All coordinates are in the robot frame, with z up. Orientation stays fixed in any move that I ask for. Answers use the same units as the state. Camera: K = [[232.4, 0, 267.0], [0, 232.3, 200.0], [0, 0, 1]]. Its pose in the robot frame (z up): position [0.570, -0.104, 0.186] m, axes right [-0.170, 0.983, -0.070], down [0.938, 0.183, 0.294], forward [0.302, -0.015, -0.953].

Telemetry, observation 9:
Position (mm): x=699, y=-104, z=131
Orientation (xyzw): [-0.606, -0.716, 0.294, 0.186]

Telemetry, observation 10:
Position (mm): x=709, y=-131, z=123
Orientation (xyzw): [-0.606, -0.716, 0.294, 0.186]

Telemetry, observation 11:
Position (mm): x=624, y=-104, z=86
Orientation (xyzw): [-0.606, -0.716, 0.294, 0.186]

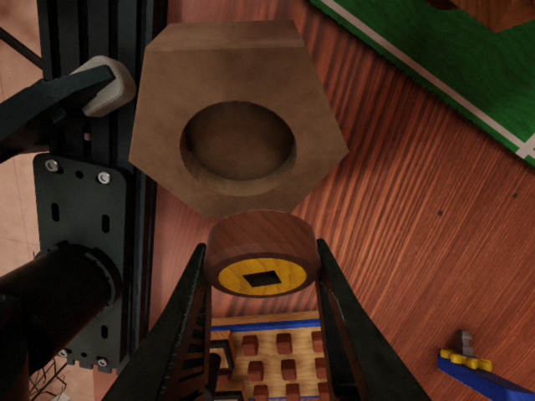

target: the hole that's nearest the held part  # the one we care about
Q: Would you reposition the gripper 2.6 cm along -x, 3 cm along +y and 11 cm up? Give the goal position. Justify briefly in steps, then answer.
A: Now at x=624, y=-104, z=86
Move by x=-26, y=30, z=110
x: 624 - 26 = 598
y: -104 + 30 = -74
z: 86 + 110 = 196
Final answer: x=598, y=-74, z=196
